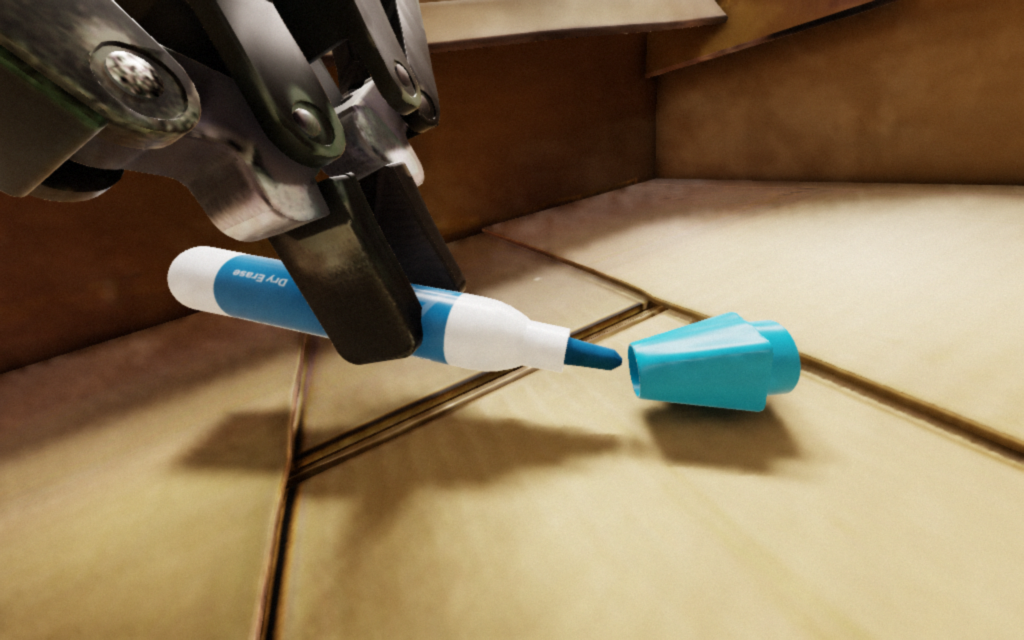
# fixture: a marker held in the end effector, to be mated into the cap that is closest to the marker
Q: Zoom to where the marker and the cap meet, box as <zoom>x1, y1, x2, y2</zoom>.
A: <zoom>490, 260, 690, 460</zoom>
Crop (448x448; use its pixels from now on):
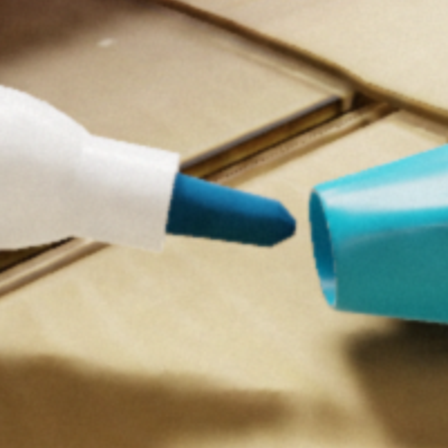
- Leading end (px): [295, 228]
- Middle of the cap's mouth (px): [322, 247]
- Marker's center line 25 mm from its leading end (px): [45, 178]
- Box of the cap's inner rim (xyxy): [309, 191, 335, 304]
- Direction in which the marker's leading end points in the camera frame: [0.96, 0.18, -0.21]
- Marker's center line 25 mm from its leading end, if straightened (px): [40, 255]
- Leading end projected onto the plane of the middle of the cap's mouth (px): [321, 225]
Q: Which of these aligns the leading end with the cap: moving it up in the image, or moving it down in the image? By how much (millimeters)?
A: Down, 2 mm
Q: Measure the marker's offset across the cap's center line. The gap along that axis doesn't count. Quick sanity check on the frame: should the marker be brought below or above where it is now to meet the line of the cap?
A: Below
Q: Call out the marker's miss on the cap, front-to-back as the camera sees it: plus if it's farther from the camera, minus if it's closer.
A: -2 mm
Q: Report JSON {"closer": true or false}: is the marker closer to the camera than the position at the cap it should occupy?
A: {"closer": true}
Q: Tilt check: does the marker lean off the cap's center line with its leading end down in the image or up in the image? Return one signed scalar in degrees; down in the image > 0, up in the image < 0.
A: 18
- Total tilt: 18°
